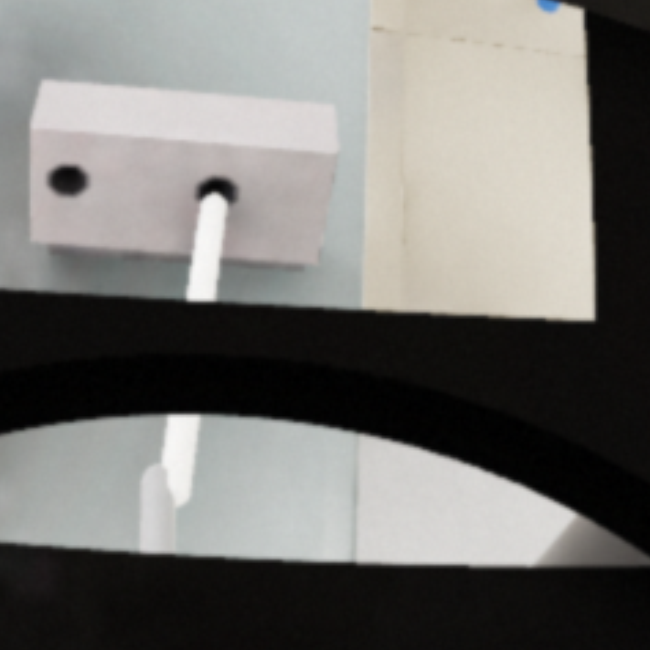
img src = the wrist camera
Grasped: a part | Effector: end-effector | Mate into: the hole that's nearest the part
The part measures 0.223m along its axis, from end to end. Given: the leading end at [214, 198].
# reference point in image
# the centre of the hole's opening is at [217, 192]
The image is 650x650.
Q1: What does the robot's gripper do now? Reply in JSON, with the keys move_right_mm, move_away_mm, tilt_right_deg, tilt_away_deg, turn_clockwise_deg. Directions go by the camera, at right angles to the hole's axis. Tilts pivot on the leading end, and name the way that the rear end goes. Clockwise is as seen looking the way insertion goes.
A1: {"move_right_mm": 0.6, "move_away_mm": 0.0, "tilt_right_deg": 0, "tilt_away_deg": -1, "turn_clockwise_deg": 0}
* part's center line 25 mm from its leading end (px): [211, 267]
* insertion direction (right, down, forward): [-0.04, -0.63, 0.78]
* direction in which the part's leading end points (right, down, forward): [-0.03, -0.64, 0.77]
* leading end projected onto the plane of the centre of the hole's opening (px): [214, 192]
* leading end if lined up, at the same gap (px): [216, 198]
